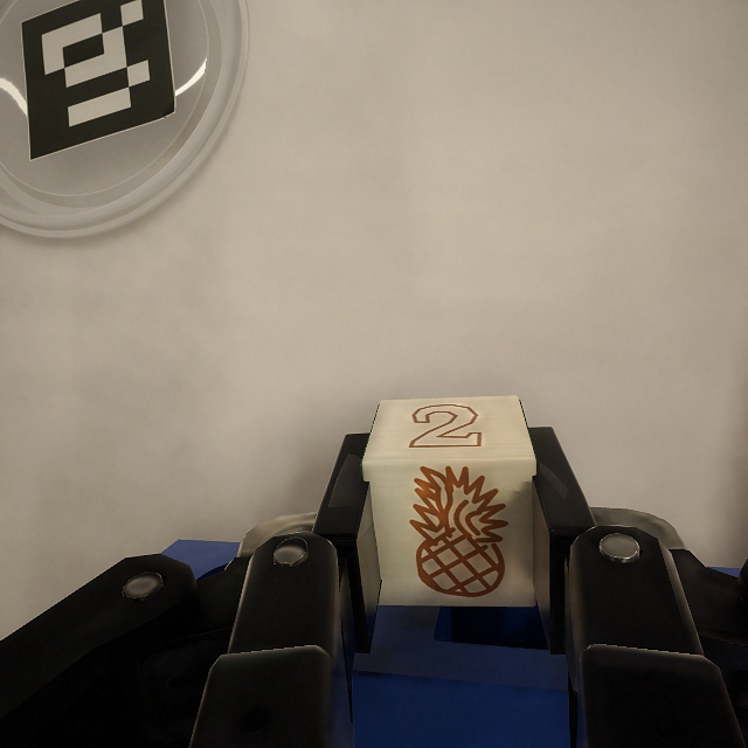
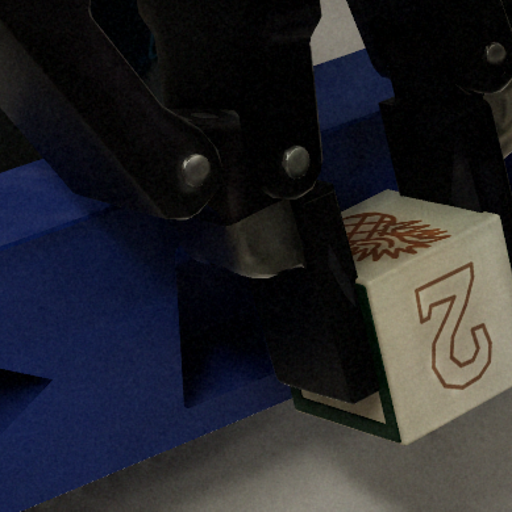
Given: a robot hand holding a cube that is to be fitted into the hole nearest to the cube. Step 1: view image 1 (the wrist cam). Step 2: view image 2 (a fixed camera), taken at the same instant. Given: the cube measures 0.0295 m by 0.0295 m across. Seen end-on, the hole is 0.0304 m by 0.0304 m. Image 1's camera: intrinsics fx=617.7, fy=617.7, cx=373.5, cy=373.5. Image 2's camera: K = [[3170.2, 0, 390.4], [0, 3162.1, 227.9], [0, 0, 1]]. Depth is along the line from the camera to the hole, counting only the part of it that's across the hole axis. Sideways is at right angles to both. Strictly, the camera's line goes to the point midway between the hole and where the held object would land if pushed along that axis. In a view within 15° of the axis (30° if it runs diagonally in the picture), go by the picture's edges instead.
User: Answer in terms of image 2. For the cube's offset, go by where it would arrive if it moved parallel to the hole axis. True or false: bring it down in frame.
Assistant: True

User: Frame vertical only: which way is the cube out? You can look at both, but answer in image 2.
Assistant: Toward the top

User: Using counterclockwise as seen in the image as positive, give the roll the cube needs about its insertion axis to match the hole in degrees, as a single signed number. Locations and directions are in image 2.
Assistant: -5

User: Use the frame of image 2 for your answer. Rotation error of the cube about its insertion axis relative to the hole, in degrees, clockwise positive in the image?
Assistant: -5

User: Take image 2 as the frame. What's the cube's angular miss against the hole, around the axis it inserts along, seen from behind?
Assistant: 5 degrees counterclockwise

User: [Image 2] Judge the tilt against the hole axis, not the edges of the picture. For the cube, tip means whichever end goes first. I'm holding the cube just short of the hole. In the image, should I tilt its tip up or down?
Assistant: Up

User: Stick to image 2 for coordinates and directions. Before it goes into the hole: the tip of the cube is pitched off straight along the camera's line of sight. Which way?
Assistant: Away from the lens

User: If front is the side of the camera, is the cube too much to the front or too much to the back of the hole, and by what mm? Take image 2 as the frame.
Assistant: Too much to the back, 10.0 mm.
